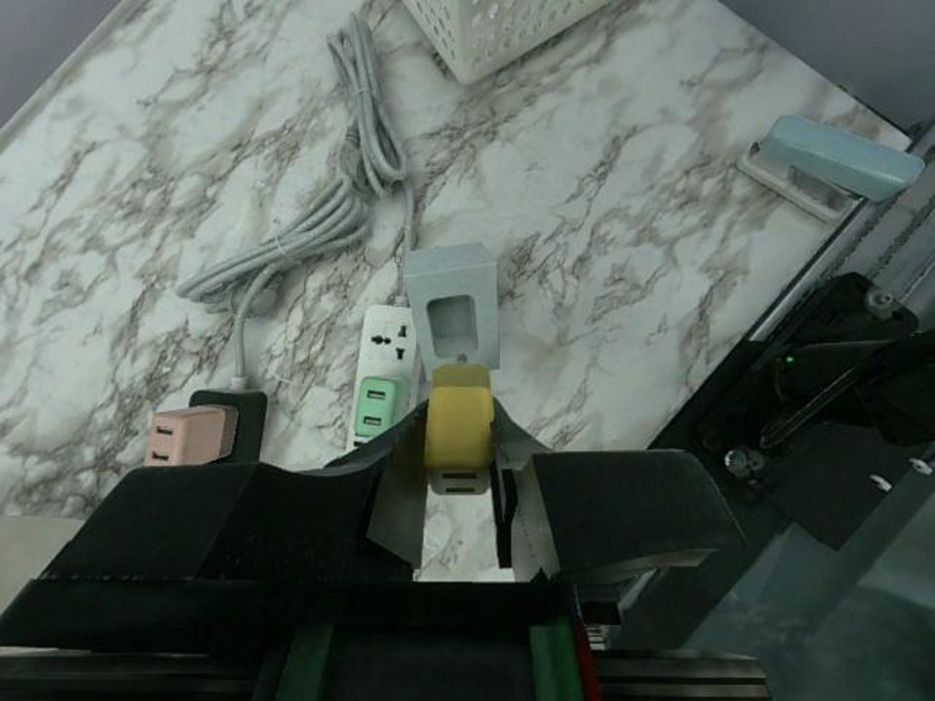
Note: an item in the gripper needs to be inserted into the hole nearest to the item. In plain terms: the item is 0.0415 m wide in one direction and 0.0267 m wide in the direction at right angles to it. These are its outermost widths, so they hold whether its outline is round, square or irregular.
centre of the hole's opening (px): (453, 328)
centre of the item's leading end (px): (461, 361)
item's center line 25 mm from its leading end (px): (460, 402)
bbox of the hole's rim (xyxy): [424, 292, 479, 360]
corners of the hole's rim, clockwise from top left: (424, 300), (474, 292), (479, 353), (435, 360)
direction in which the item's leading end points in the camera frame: [-0.01, -0.75, 0.66]
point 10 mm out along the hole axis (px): (455, 336)
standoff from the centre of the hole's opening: 35.7 mm
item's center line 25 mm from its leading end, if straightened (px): (468, 393)
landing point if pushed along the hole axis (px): (453, 328)

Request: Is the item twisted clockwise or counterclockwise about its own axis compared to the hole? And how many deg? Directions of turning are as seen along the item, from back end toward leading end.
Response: 5.6° clockwise

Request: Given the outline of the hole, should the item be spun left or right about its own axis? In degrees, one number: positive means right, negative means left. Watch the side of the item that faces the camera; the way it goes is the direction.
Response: -5.6

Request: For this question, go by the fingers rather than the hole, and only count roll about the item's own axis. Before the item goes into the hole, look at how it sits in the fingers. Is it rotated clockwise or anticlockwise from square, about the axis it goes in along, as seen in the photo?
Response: It's rotated clockwise from square.

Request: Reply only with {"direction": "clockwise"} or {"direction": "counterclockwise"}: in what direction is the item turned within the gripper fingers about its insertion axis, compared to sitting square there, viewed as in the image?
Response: {"direction": "clockwise"}

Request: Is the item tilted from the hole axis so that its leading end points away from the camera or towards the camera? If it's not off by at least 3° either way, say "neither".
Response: towards

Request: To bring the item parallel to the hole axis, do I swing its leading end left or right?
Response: left

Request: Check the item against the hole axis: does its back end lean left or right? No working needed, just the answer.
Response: left
